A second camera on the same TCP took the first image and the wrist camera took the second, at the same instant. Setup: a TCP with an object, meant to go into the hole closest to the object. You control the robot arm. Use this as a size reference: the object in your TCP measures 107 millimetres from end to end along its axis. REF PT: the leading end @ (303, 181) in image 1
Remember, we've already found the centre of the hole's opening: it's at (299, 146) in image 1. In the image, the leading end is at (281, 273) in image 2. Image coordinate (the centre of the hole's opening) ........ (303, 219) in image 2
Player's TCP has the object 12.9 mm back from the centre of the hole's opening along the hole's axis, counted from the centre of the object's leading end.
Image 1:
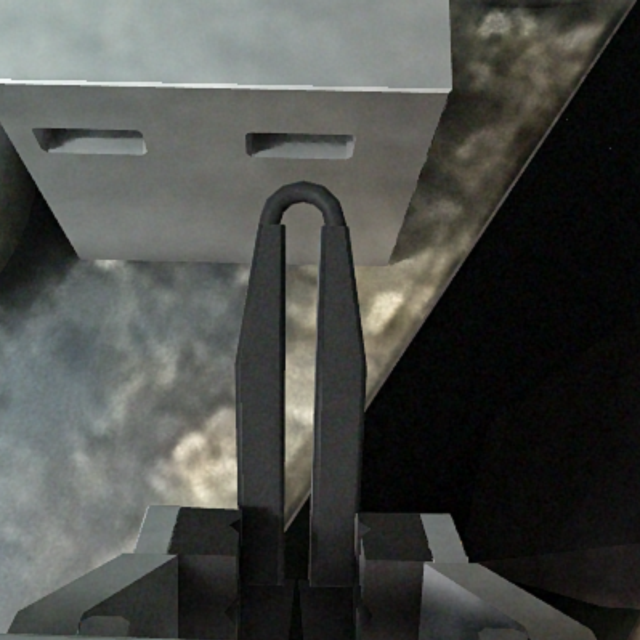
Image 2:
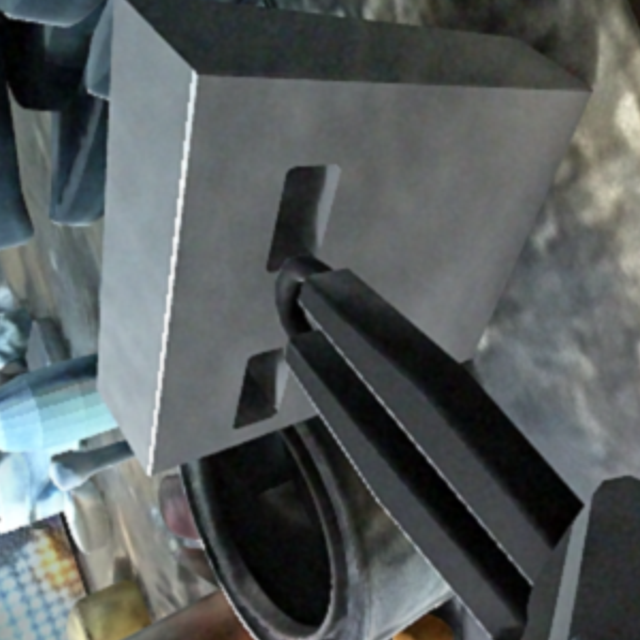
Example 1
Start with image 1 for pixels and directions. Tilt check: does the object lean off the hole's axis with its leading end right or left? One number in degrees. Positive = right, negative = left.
0
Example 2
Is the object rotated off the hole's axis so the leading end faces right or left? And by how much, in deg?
0°
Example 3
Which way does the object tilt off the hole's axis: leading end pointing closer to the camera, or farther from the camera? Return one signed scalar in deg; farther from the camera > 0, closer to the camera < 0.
0
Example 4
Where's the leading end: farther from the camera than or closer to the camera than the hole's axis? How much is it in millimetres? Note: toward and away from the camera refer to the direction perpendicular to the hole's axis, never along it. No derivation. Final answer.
11.4 mm closer
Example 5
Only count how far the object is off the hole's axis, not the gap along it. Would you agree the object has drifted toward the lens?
Yes
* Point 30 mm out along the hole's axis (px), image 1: (297, 291)
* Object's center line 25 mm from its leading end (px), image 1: (301, 314)
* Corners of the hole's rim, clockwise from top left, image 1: (245, 132), (356, 134), (351, 159), (246, 157)
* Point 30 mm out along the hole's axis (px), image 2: (406, 331)
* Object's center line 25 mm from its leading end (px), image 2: (377, 385)
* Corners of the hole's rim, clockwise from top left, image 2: (286, 167), (342, 163), (316, 264), (264, 273)
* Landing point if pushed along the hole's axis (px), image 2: (240, 225)
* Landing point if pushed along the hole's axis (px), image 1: (304, 117)
